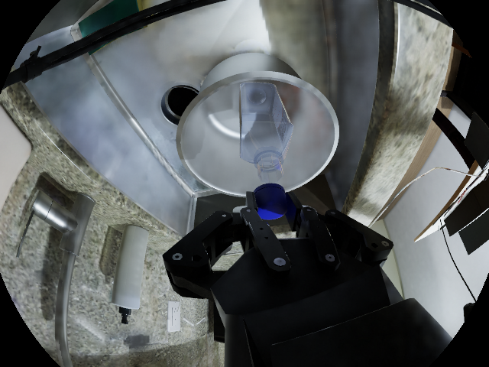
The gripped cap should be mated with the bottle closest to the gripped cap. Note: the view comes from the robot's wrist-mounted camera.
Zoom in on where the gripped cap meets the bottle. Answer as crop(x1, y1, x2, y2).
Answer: crop(220, 140, 320, 240)
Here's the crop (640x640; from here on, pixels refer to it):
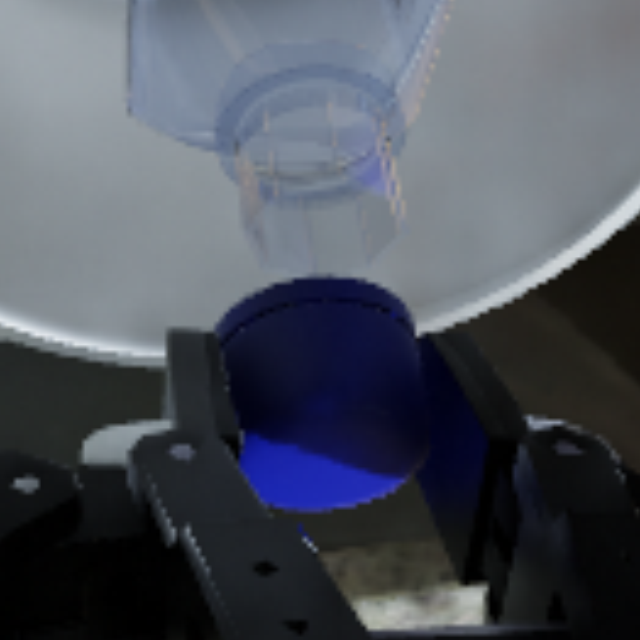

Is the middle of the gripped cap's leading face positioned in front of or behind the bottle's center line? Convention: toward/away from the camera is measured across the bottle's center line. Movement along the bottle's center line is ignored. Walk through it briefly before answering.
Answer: Leading end at (312, 343), bottle at (327, 234)
Gap along the axis ≈ 14.4 mm
Pushed straight on, it lands at (302, 268)
Its miss has a component of 30.3 px away from the viewer
Scale that way ≈ 3.86 px/mm
Offset = 30.3 / 3.86 = 7.8 mm
So: Behind

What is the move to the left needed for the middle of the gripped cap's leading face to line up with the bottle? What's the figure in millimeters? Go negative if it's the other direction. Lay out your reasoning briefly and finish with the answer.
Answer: Leading end at (312, 343), bottle at (327, 234)
Gap along the axis ≈ 14.4 mm
Pushed straight on, it lands at (302, 268)
Its miss has a component of 29.6 px to the left
Scale that way ≈ 6.34 px/mm
Offset = 29.6 / 6.34 = 4.7 mm
So: -4.7

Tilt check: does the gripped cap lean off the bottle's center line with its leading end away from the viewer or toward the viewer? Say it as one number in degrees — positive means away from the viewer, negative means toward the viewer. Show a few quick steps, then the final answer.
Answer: Leading end at (312, 343)
20 mm back along its center line: (327, 454)
If it were straight, that would be at (327, 458)
The difference has a component of 4.1 px toward the viewer
At about 3.17 px/mm, that's 4.1 / 3.17 = 1.3 mm
Its back end leans asin(1.3 / 20) = 4° that way, so its leading end points away from the viewer
So: 4
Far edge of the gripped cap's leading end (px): (321, 399)
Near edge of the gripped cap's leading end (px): (302, 277)
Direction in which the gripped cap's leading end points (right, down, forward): [-0.02, -0.76, 0.65]
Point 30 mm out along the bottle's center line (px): (353, 401)
